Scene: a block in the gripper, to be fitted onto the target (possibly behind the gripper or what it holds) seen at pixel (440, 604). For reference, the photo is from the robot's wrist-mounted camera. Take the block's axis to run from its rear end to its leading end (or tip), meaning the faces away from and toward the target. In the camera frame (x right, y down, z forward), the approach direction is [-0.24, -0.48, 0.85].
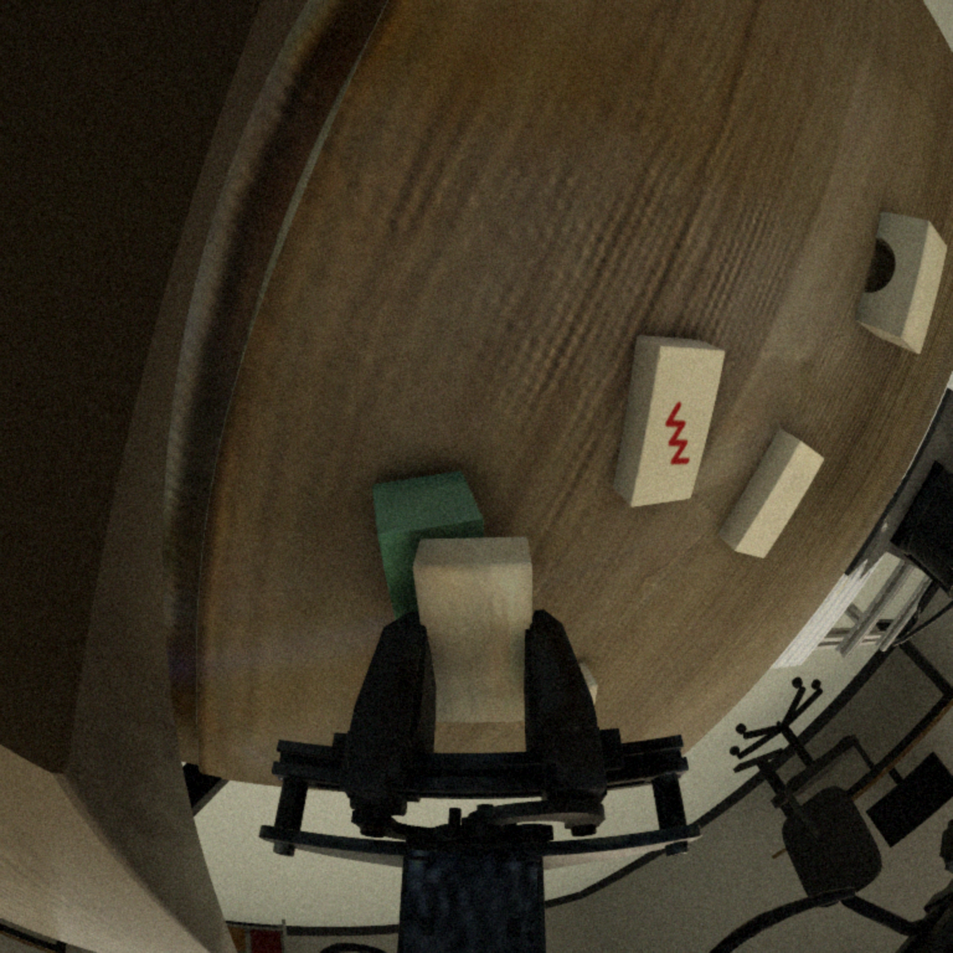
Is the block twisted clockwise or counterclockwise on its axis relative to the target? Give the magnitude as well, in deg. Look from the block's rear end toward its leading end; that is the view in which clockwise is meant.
0°
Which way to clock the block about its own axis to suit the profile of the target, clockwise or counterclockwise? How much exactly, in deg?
0°
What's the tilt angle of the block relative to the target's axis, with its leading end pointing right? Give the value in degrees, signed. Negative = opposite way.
13
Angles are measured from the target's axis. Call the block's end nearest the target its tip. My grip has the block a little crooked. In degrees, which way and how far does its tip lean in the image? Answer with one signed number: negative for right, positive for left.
-13°
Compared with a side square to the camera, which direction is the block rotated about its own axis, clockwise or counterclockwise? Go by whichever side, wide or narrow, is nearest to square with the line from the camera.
counterclockwise
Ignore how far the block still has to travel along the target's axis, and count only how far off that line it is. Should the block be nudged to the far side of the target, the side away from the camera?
No
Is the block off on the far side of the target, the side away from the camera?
Yes
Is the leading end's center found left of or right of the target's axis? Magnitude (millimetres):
right, 10 mm
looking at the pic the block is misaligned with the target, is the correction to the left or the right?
to the left
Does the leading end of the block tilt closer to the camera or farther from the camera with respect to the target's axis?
farther
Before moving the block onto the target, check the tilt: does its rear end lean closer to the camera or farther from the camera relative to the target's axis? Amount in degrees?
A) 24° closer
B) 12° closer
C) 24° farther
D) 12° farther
B
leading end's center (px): [479, 623]
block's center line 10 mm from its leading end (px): [478, 644]
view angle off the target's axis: 45°
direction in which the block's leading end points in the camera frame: [0.02, -0.35, 0.94]
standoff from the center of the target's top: 11 mm
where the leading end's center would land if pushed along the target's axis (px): [470, 599]
